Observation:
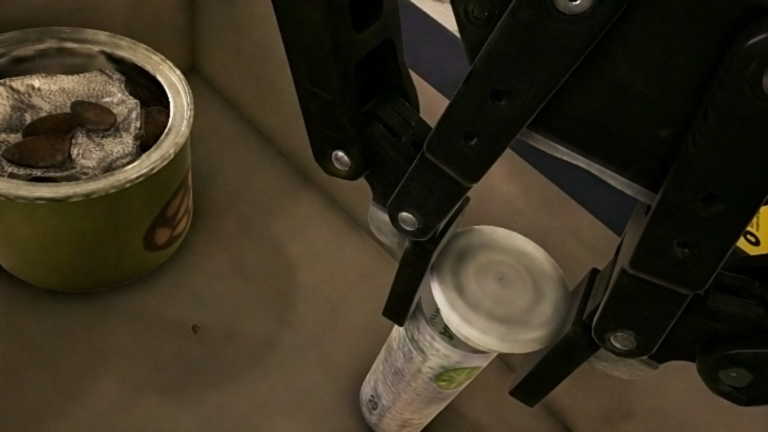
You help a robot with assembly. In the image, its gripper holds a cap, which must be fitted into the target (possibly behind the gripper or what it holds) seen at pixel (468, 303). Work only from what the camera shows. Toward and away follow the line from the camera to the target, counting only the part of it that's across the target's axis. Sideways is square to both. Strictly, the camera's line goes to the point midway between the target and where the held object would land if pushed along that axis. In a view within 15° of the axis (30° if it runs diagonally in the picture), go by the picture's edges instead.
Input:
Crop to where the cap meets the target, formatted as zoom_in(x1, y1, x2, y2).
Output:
zoom_in(360, 180, 580, 400)
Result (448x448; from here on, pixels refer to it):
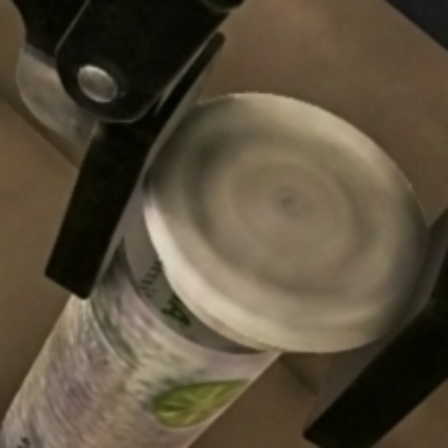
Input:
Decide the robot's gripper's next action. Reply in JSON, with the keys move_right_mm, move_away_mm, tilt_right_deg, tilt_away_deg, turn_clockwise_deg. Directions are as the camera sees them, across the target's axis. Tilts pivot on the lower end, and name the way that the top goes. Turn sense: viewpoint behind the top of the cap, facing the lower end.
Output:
{"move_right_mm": -4.1, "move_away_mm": 3.8, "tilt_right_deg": 4, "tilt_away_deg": 0, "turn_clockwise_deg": 0}
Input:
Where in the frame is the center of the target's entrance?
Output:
(221, 251)
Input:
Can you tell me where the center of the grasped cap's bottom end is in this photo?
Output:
(261, 251)
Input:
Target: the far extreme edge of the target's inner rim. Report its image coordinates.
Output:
(269, 190)
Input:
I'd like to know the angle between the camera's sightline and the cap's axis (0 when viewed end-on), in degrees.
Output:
38
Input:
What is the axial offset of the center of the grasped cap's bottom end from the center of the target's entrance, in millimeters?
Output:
10.1
